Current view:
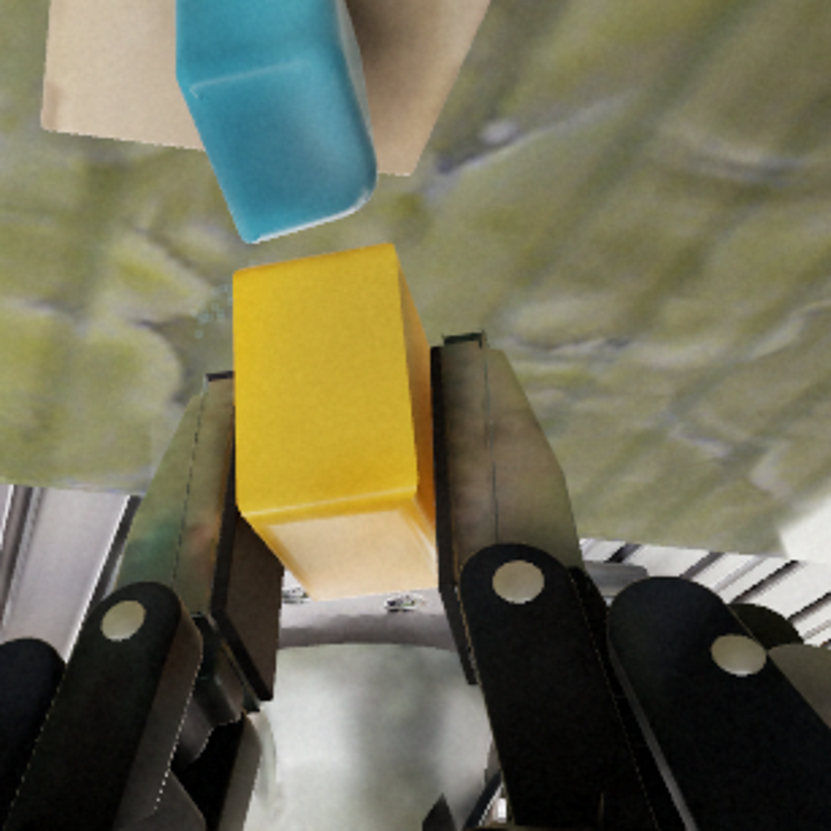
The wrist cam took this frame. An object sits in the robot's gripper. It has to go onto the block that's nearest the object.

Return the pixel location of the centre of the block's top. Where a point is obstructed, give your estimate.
[288, 161]
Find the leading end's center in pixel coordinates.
[340, 319]
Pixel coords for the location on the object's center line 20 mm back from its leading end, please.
[350, 465]
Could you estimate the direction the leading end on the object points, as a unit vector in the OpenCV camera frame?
[-0.03, -0.89, 0.46]
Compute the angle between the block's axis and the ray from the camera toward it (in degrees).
44.3
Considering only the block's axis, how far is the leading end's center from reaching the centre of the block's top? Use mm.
16.3 mm
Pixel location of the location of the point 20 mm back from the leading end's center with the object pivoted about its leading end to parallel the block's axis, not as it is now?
[356, 455]
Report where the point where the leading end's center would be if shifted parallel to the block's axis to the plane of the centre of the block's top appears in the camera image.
[329, 223]
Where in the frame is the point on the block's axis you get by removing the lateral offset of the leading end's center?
[296, 259]
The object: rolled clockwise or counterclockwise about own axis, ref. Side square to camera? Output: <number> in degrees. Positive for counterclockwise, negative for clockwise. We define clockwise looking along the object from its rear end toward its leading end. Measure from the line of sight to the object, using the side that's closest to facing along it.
11.2
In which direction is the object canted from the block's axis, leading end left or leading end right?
right
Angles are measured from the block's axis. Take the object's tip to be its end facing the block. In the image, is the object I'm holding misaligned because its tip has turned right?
Yes
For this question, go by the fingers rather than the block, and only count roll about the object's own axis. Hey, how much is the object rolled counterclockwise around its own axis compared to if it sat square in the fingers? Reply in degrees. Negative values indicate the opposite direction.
-0.4
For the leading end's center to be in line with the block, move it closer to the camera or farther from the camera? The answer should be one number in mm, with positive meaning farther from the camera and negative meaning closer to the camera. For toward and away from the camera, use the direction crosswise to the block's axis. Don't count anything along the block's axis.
-12.3
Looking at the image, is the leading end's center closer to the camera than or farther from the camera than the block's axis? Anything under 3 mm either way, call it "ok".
farther
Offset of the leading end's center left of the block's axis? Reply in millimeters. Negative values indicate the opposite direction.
-4.5
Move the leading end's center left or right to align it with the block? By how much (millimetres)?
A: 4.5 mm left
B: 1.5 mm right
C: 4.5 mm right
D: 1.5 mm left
A
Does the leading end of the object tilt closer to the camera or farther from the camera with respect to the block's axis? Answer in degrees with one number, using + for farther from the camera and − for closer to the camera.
-7.2
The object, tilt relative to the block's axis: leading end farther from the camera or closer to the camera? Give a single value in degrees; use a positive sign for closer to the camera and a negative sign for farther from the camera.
7.2
